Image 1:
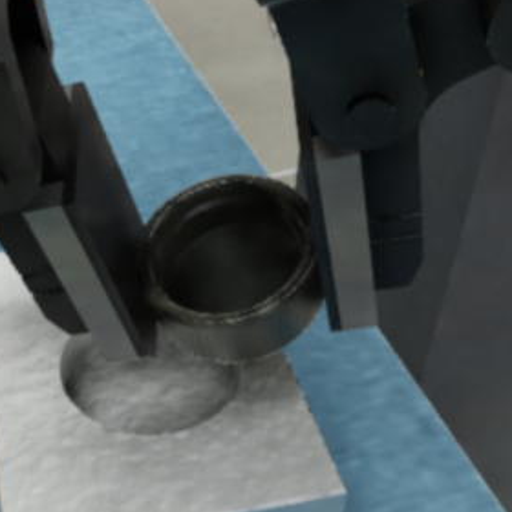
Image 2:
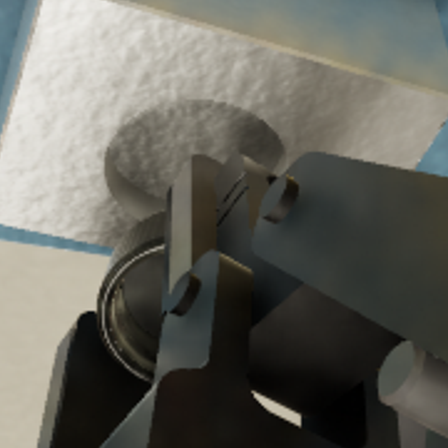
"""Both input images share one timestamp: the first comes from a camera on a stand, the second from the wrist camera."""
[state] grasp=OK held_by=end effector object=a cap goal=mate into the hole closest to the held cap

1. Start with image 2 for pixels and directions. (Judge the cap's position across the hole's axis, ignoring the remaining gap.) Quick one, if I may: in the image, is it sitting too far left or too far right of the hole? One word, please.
left

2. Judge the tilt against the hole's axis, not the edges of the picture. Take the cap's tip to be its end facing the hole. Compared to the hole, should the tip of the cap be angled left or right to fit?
Left.

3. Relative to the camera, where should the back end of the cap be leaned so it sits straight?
Away from the camera

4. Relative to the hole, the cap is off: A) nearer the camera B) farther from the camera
B

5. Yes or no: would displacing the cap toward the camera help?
Yes
